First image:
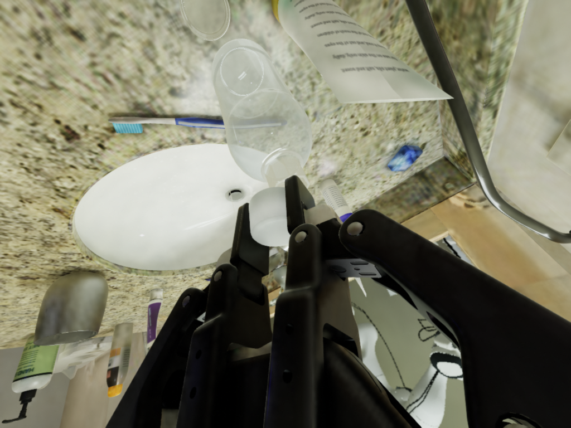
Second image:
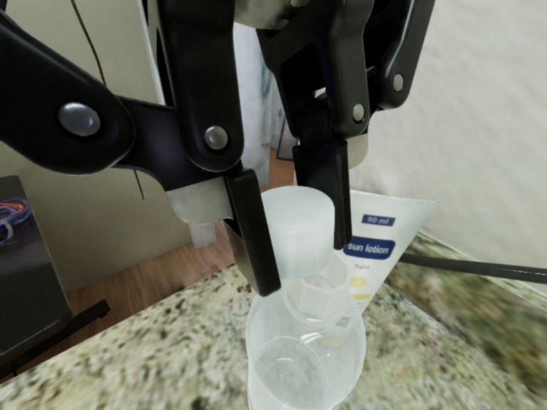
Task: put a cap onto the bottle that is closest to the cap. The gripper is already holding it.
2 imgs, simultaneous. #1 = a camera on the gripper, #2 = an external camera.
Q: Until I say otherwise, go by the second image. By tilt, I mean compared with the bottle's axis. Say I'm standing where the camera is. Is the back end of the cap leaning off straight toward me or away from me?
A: Away
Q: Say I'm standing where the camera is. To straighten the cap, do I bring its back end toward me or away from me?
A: Toward
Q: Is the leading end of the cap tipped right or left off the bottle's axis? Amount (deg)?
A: 9° right
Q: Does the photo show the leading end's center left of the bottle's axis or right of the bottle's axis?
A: left
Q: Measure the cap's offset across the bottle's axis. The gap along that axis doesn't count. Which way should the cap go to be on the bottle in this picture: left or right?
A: right
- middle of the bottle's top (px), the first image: (291, 189)
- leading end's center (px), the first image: (275, 205)
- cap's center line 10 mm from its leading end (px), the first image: (277, 219)
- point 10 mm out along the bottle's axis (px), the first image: (296, 202)
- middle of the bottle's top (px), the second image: (321, 266)
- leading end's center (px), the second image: (292, 247)
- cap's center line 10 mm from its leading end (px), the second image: (290, 225)
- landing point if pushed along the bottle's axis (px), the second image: (290, 263)
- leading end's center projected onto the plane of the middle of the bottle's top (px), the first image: (271, 193)
